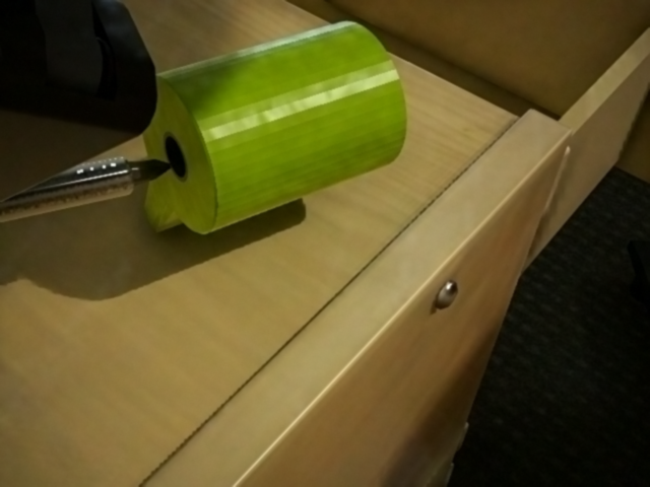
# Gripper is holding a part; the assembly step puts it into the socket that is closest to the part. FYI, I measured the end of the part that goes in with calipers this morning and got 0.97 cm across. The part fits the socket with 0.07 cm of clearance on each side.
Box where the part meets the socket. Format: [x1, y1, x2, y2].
[50, 80, 220, 250]
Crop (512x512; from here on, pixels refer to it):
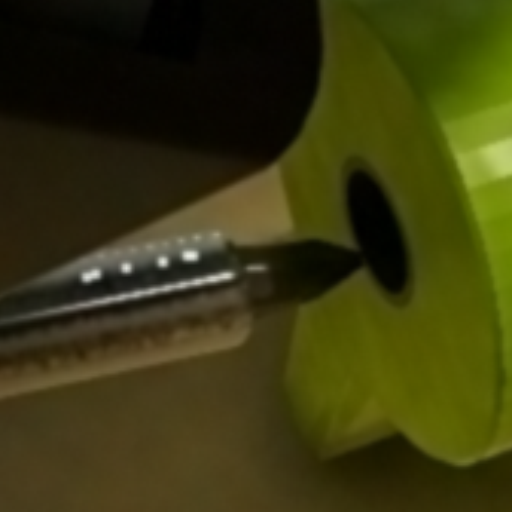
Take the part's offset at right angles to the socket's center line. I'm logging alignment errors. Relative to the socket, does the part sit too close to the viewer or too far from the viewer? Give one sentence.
It sits too far from the viewer.
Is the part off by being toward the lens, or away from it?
Away from the lens, 1 mm.
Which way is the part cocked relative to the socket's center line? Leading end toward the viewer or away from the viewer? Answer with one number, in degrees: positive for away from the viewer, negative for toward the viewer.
7
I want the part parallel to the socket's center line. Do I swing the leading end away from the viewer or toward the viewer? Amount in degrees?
7° toward
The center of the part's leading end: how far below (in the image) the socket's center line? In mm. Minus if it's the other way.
2
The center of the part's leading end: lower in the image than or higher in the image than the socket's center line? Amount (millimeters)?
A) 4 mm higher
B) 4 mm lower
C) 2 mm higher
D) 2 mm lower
D
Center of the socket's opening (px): (376, 232)
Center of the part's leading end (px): (361, 260)
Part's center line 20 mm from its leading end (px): (141, 305)
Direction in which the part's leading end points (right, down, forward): [0.80, -0.23, 0.56]
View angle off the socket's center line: 70°
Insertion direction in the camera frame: [0.83, -0.34, 0.45]
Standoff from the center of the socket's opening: 2 mm
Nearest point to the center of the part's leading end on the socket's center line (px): (358, 238)
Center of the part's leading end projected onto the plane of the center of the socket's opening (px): (379, 254)
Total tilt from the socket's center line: 9°
